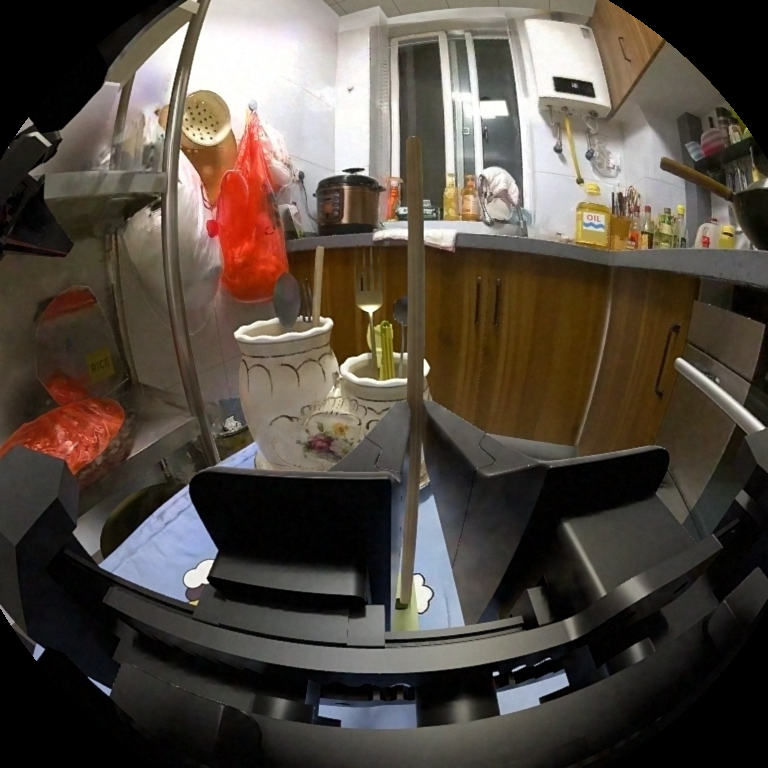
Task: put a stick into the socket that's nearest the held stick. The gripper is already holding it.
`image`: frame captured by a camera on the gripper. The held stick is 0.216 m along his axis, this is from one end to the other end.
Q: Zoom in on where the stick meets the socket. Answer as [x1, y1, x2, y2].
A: [350, 540, 450, 640]
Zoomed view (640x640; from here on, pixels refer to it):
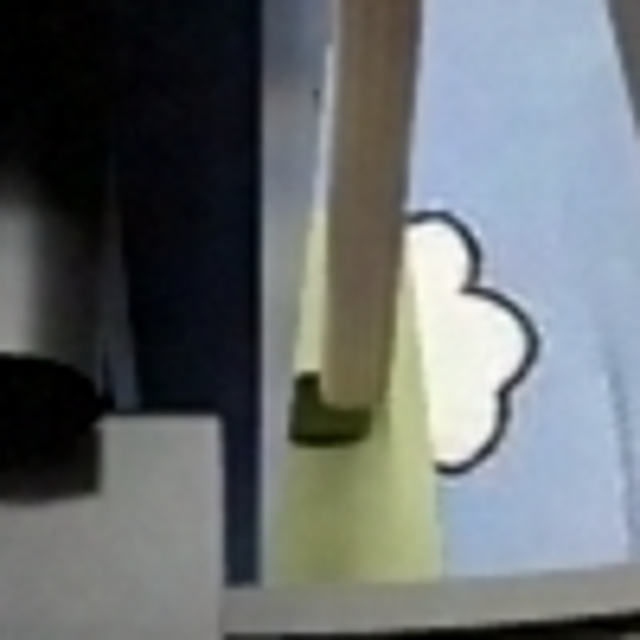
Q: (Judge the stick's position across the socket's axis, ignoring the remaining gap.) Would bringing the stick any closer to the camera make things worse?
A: No
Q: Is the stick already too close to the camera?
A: No
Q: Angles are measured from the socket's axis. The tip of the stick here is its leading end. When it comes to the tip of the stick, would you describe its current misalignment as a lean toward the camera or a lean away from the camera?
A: Toward
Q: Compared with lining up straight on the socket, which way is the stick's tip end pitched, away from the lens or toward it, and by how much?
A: Toward the lens, 4°
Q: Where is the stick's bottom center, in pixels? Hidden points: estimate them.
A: (354, 383)
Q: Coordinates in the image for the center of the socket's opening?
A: (325, 408)
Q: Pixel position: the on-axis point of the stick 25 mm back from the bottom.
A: (364, 241)
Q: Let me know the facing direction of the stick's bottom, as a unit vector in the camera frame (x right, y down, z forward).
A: [0.01, 0.94, 0.33]
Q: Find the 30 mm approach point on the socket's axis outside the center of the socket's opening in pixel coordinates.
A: (333, 255)
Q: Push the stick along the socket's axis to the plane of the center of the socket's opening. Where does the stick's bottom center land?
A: (353, 392)
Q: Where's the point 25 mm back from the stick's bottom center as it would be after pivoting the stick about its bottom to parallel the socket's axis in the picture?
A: (363, 255)
